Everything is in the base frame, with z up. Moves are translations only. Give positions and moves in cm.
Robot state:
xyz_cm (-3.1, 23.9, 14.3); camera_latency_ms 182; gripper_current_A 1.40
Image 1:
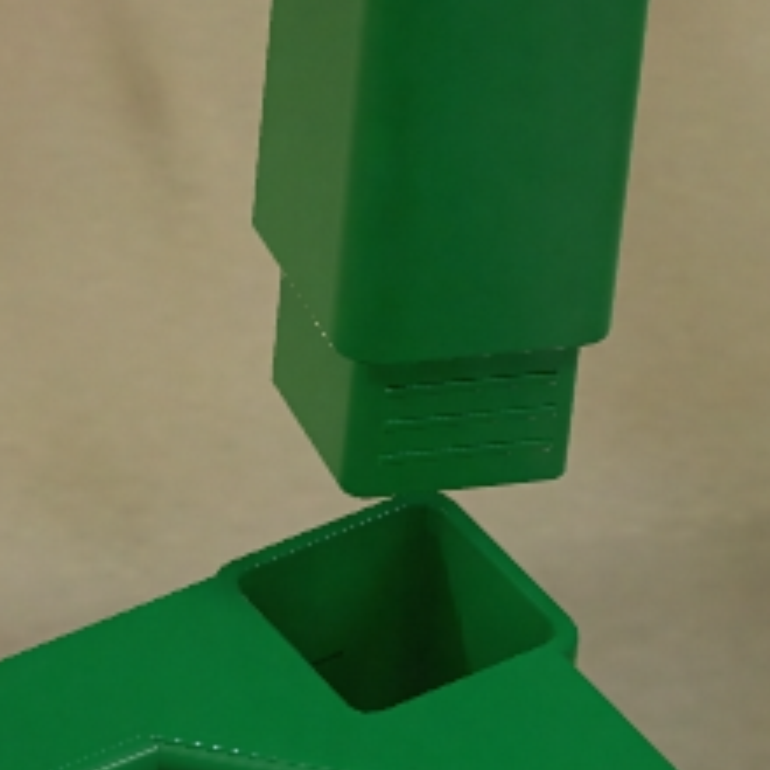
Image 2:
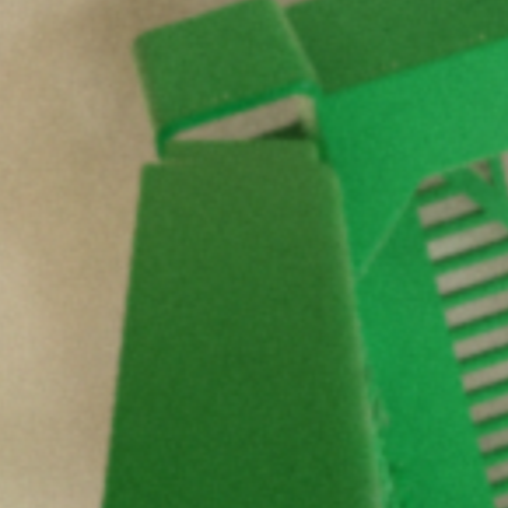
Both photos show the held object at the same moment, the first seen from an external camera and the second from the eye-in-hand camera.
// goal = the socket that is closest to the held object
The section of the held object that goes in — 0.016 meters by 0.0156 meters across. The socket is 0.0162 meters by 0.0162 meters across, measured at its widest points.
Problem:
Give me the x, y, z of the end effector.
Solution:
(-3.1, 23.9, 14.3)
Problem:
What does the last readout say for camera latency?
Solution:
182 ms
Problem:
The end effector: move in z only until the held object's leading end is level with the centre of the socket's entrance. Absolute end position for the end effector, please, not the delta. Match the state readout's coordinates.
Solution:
(-3.1, 23.9, 13.1)
